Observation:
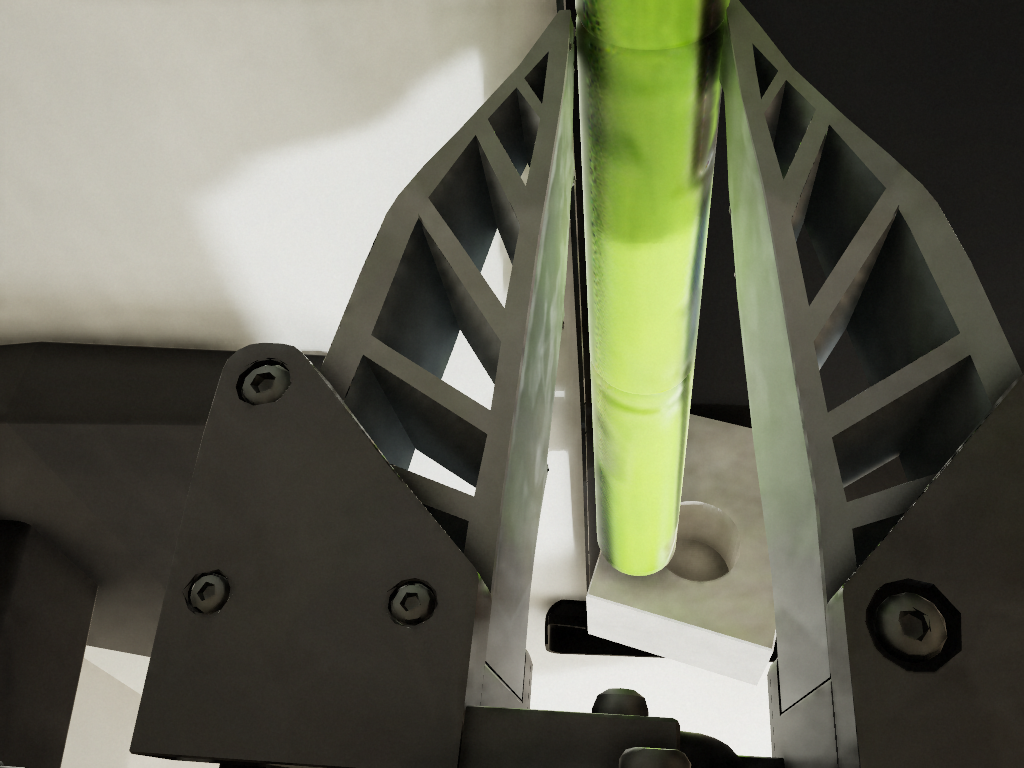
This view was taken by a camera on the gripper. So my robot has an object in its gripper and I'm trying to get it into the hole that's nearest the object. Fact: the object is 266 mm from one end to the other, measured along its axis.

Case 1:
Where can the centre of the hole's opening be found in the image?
(696, 540)
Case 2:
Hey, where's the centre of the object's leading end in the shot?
(637, 543)
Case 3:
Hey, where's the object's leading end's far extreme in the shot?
(642, 510)
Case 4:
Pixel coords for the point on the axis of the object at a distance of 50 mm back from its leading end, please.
(641, 421)
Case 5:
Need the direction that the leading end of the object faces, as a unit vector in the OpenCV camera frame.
[0.09, 0.63, 0.77]
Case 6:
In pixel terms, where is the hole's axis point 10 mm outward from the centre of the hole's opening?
(699, 522)
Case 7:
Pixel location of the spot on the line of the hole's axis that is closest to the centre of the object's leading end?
(697, 534)
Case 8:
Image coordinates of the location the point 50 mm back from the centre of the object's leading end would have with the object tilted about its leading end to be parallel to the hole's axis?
(644, 437)
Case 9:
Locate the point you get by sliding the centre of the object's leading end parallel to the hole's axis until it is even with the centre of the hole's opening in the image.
(636, 548)
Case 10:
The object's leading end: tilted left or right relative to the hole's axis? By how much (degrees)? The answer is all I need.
right, 1 degree
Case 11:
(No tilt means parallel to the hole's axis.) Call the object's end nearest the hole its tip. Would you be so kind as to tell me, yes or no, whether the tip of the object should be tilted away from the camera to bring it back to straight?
Yes
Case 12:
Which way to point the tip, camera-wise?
Away from the camera.
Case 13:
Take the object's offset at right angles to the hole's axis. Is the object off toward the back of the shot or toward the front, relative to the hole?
Toward the front
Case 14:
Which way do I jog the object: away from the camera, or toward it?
away
